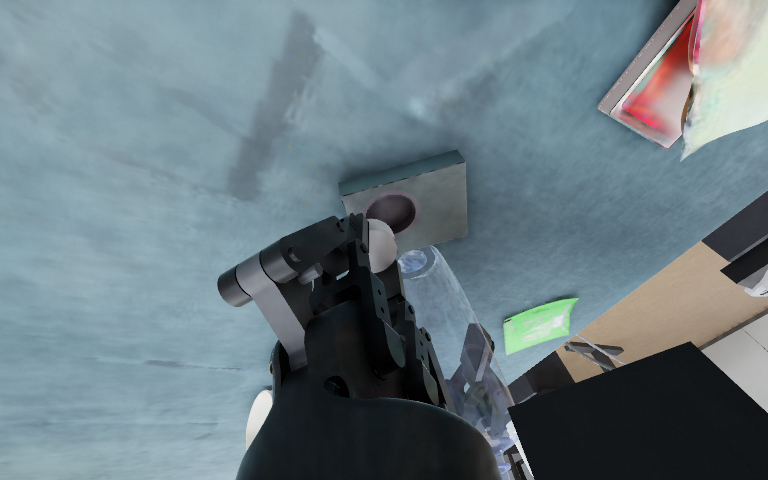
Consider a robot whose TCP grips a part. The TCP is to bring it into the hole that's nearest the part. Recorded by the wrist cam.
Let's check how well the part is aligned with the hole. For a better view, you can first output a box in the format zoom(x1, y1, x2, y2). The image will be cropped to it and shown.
zoom(300, 140, 470, 310)
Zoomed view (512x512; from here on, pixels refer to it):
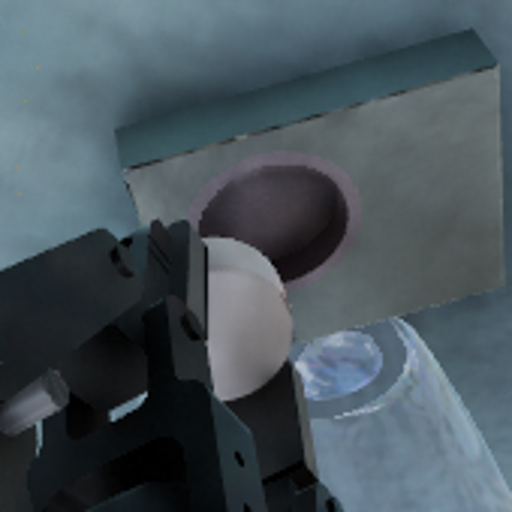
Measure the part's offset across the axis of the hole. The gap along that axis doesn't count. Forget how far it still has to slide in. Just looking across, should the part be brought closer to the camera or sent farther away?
farther away
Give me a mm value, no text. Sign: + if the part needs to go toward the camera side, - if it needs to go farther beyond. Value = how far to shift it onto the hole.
-5
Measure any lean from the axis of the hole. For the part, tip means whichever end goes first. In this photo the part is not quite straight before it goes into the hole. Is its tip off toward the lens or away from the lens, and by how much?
Away from the lens, 15°
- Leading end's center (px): (209,301)
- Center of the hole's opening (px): (273,228)
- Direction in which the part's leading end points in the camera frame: [-0.14, -0.46, 0.87]
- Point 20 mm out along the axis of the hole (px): (292,283)
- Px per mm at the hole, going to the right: 4.2
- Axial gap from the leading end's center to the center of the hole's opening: 24 mm
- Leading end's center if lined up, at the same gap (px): (295,295)
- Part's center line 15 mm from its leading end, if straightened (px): (220,350)
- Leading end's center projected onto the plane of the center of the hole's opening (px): (193,233)
